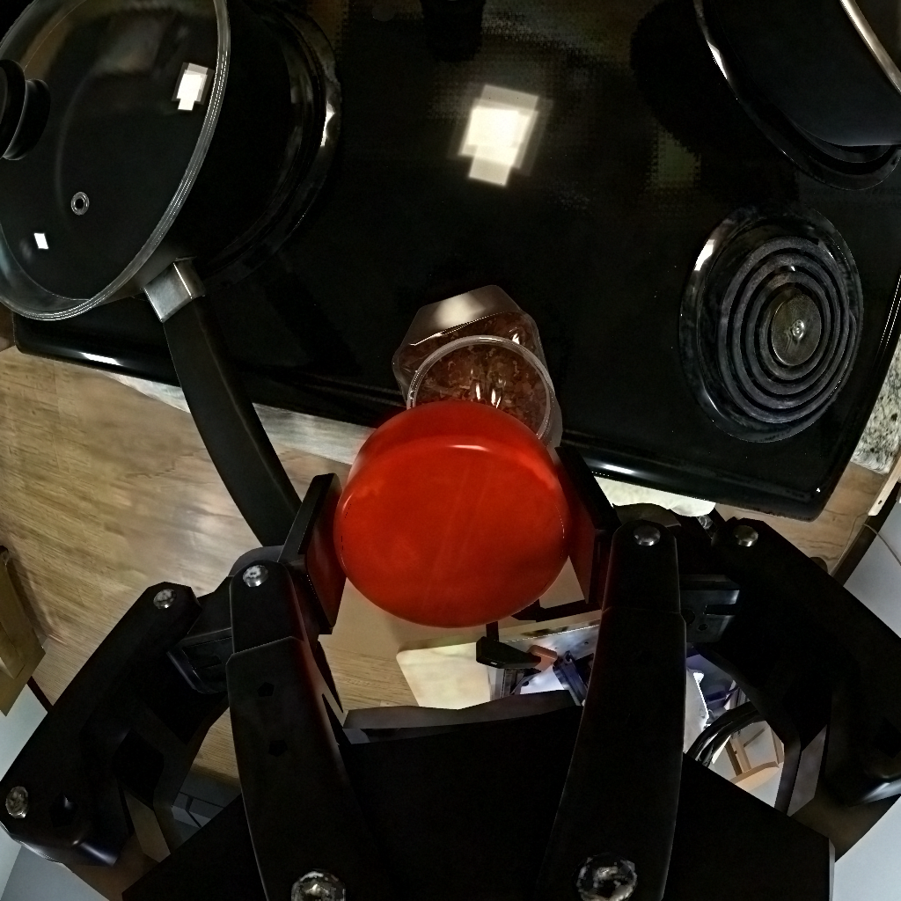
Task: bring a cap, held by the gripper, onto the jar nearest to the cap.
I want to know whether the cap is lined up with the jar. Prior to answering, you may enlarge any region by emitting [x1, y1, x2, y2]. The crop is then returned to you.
[300, 280, 730, 710]
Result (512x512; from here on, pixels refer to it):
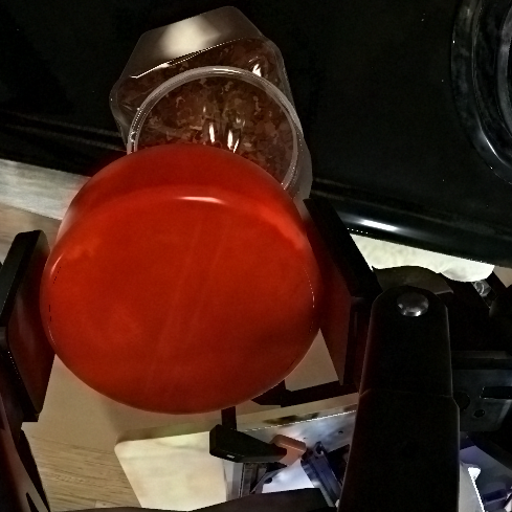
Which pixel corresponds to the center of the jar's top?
(220, 182)
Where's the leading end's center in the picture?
(181, 262)
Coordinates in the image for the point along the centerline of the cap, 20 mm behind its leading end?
(180, 317)
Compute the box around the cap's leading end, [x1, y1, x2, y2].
[57, 142, 305, 354]
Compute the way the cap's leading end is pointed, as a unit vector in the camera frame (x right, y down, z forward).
[0.01, -0.44, 0.90]
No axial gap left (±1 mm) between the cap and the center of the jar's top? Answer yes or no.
no
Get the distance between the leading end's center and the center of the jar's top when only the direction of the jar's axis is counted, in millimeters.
30.1 mm
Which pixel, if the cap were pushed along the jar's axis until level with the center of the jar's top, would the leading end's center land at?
(181, 202)
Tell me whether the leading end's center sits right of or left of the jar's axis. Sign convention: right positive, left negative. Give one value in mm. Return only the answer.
-10.9
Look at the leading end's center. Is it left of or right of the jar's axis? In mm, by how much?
left, 10.9 mm
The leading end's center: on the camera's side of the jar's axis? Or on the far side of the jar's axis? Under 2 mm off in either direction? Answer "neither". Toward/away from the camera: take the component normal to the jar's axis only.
far side
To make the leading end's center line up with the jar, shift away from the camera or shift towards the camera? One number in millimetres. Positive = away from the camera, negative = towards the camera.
-5.1
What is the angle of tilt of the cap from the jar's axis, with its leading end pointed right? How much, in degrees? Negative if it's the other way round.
0.1
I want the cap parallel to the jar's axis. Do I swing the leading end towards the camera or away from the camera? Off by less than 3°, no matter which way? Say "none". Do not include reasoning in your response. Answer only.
none
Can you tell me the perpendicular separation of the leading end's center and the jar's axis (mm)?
12.0 mm
